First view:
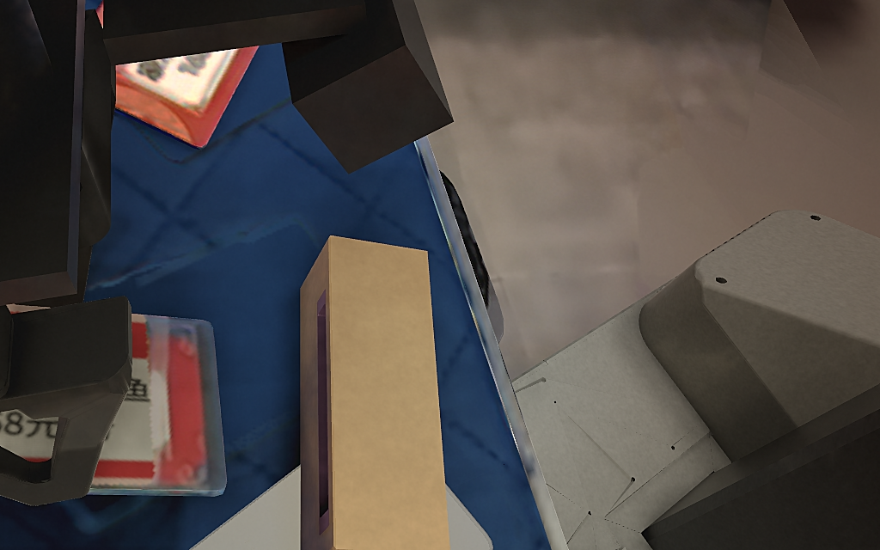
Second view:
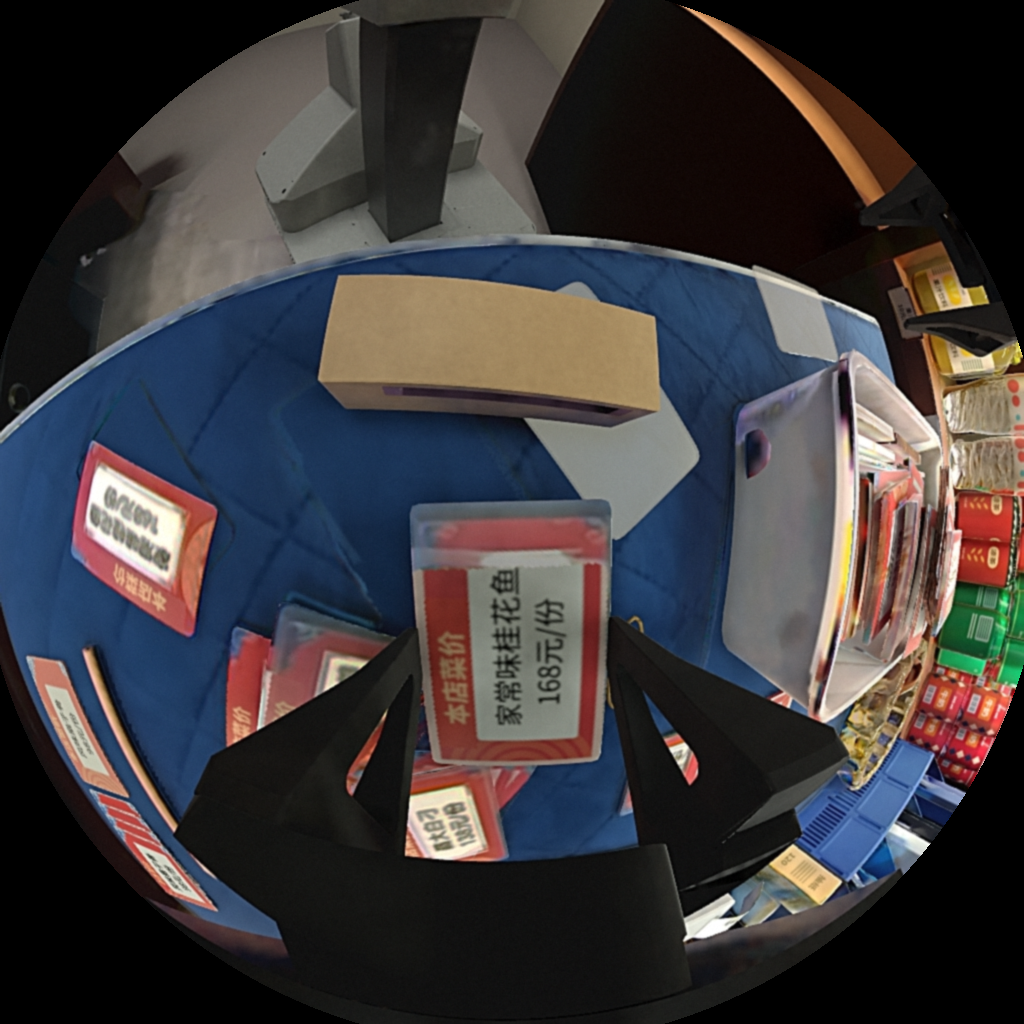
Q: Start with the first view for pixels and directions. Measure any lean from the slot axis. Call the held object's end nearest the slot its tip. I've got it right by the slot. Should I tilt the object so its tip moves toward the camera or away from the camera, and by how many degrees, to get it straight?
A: Tip toward the camera, 3°
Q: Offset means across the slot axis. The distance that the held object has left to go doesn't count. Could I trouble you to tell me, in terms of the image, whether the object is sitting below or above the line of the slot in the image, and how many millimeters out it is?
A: Below, 2 mm
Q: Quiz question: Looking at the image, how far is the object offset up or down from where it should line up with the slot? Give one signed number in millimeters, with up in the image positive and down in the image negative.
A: -2 mm
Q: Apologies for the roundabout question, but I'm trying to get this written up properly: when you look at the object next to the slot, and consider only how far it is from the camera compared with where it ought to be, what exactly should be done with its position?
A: Move it closer to the camera
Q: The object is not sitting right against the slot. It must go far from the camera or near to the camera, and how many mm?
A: Near to the camera, by 2 mm.
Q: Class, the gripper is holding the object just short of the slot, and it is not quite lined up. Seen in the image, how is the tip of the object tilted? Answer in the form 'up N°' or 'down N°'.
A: up 2°
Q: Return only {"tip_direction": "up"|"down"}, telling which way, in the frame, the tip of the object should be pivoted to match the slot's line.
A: {"tip_direction": "down"}
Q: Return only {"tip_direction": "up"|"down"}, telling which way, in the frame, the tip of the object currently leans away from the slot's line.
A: {"tip_direction": "up"}
